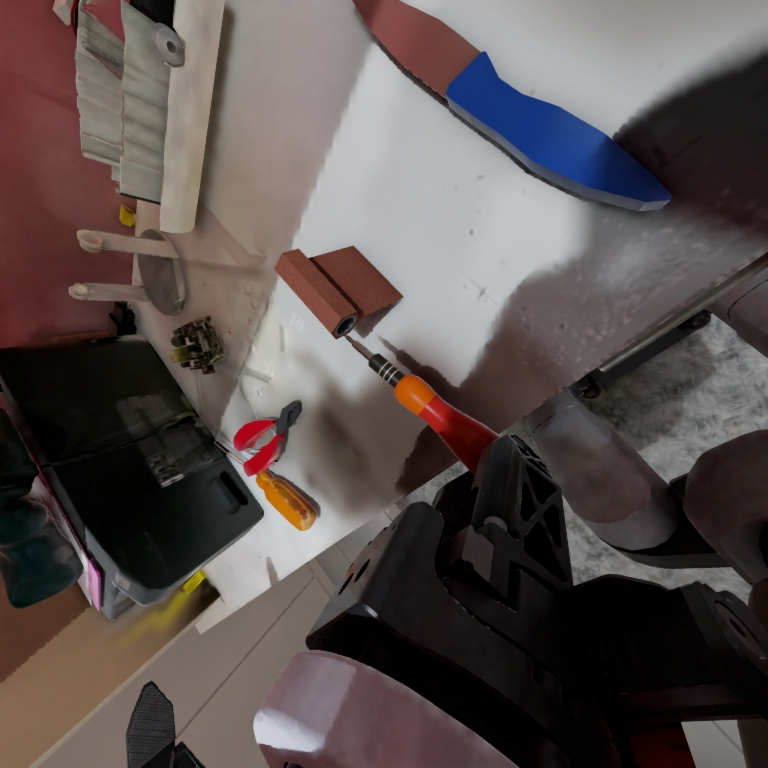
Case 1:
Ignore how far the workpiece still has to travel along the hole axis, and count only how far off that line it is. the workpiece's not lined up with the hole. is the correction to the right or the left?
to the right

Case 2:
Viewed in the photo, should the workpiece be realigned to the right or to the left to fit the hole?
Right

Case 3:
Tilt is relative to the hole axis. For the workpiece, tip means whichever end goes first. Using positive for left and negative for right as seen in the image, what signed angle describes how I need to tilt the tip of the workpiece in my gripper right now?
-8°

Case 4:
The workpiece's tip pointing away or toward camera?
away

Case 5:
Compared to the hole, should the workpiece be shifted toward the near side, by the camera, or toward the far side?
Toward the far side, 10 mm.

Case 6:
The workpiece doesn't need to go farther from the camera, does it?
Yes, it does.
